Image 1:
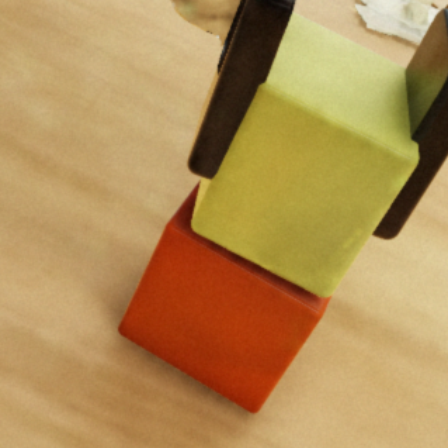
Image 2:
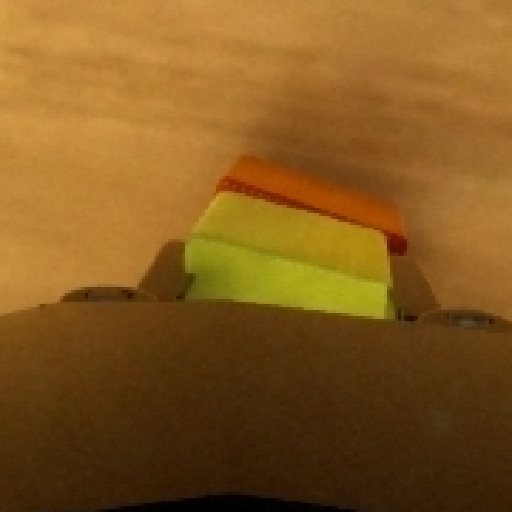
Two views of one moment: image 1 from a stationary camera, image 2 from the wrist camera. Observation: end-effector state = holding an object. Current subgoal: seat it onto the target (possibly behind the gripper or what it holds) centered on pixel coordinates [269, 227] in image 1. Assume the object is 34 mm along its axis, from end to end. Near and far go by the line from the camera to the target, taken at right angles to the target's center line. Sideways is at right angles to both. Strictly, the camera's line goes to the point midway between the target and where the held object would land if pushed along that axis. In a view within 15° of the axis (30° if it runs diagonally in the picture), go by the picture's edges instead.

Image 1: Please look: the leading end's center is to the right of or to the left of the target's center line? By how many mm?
2 mm left
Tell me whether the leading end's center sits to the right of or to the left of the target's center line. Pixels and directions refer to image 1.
left
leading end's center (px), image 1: (265,217)
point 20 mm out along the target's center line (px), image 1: (313,151)
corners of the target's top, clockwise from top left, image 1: (223,149), (363,230), (323,318), (164,223)
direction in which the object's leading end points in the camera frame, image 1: [-0.35, 0.72, 0.60]
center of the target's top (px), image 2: (287,287)
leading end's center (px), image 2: (296,294)
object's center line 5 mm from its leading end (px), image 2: (294,302)
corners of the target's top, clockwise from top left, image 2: (220,174), (411,240), (352,397), (167,332)
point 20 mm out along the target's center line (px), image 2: (279,320)
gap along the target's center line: 1 mm
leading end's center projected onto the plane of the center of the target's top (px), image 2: (296,292)
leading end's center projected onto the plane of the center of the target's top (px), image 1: (262,222)
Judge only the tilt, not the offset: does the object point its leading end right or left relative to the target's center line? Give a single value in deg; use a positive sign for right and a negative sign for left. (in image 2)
-0.6
